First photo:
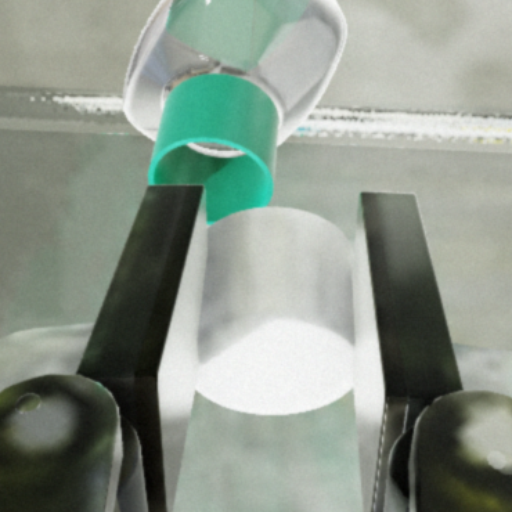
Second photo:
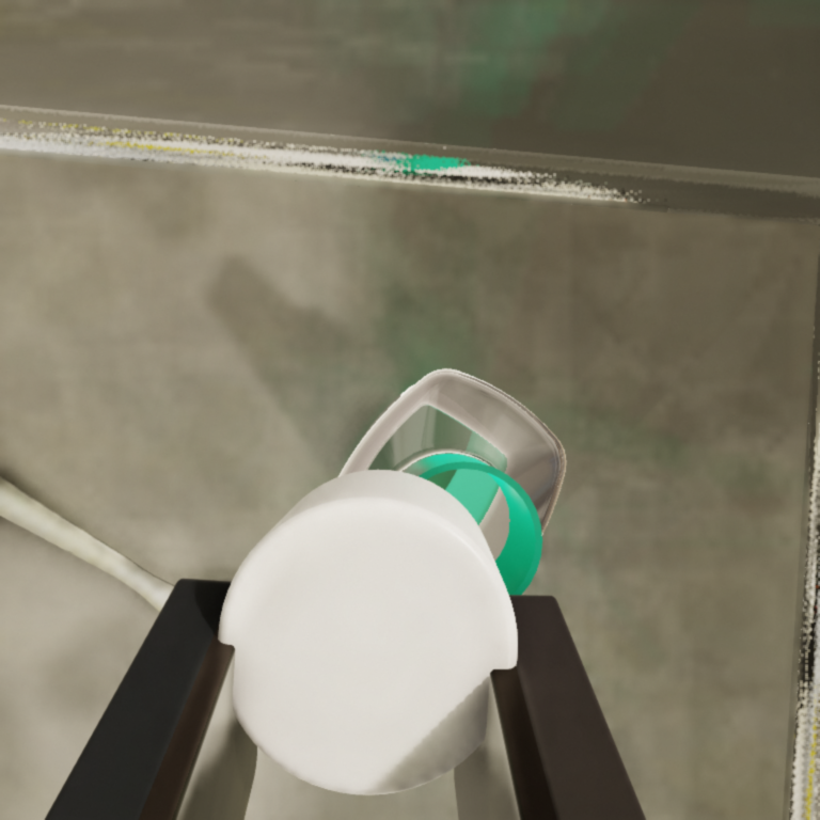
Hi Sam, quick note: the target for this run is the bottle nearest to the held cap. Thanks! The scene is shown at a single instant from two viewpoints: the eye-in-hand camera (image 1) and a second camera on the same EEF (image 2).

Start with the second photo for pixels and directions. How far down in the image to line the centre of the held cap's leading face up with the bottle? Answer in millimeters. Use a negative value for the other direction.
-1
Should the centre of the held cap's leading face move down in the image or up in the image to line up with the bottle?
Up
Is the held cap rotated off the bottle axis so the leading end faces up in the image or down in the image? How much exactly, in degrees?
Up, 1 degree
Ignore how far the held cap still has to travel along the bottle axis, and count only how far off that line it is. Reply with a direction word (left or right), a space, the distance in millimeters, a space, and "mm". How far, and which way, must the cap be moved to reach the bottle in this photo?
right 11 mm
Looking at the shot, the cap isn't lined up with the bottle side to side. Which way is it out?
Left
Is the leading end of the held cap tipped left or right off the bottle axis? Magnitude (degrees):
Right, 4 degrees
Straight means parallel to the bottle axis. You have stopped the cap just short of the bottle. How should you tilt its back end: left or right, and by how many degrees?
Right, 4°
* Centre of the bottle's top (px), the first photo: [210, 184]
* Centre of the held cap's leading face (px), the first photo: [272, 262]
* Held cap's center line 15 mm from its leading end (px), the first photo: [273, 351]
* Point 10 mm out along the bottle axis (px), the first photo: [202, 231]
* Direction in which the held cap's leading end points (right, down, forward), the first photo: [0.00, -0.71, 0.70]
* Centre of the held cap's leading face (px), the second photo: [379, 584]
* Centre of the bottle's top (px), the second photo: [463, 541]
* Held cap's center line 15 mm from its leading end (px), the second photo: [369, 635]
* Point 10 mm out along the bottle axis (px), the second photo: [476, 558]
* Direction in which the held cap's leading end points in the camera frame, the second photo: [0.01, -0.03, 1.00]
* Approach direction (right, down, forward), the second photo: [-0.07, 0.00, 1.00]
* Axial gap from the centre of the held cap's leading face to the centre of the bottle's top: 16 mm
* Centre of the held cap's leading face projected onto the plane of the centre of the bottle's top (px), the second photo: [376, 550]
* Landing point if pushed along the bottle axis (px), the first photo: [278, 180]
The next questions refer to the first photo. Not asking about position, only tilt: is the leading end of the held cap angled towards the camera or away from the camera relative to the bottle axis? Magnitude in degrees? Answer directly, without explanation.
Away, 2 degrees
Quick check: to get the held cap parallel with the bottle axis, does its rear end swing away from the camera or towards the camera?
Away
